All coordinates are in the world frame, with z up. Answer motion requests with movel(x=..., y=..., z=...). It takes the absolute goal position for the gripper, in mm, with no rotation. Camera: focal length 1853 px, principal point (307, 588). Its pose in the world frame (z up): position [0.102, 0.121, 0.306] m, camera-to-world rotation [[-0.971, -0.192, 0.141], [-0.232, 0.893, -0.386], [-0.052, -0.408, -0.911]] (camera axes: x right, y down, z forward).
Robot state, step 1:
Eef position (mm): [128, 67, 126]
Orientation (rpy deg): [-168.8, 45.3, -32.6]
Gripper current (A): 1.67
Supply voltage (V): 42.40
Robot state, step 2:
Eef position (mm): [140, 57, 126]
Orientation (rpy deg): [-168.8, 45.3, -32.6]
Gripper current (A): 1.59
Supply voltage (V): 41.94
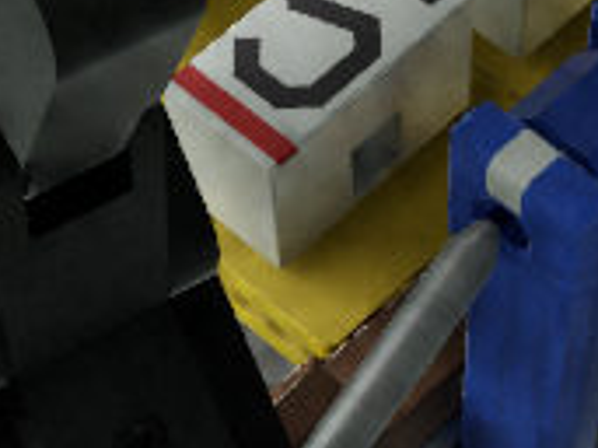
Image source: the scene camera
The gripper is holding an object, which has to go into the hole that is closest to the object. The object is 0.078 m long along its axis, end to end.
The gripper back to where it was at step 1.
movel(x=128, y=67, z=126)
